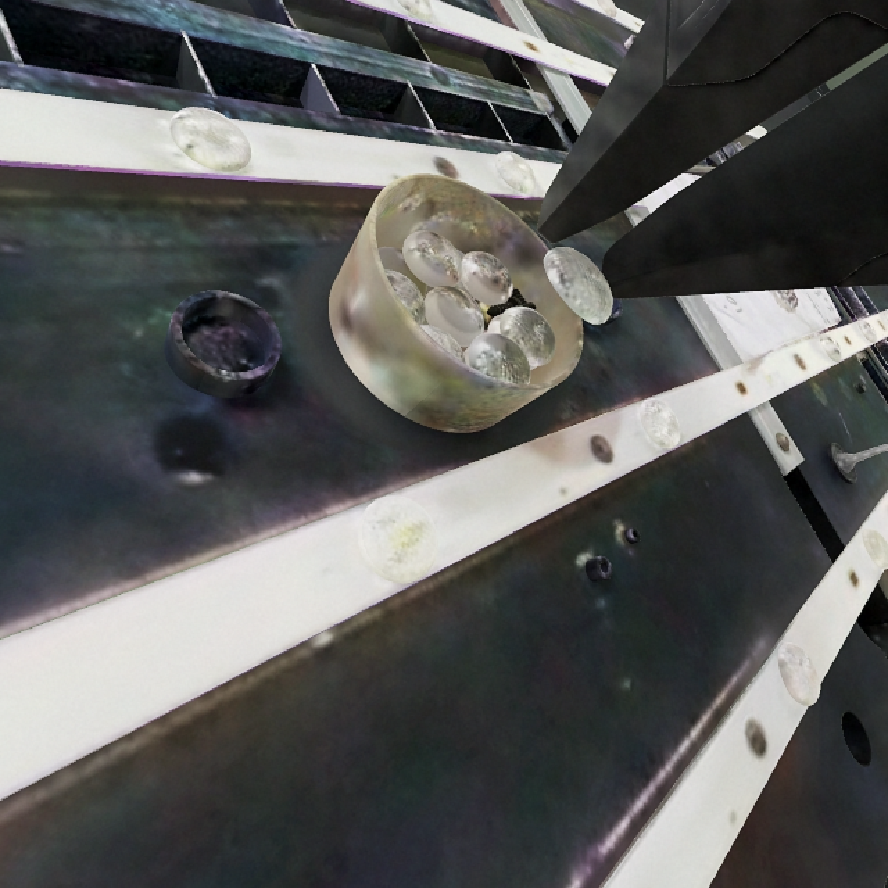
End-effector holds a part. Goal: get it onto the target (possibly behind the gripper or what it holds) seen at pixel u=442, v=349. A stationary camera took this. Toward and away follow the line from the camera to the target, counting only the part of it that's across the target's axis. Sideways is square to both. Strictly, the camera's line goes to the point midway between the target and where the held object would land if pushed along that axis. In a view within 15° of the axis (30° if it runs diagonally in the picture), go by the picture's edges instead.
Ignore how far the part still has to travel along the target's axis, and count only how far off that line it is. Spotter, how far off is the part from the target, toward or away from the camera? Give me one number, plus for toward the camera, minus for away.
-4.7 mm

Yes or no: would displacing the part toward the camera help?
Yes

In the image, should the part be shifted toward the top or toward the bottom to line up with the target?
Toward the top

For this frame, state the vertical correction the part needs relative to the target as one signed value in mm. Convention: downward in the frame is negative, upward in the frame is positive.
+8.8 mm

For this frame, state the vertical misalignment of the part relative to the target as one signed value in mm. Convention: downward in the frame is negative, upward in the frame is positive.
-8.8 mm

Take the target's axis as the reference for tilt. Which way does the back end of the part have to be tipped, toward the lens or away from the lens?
Toward the lens
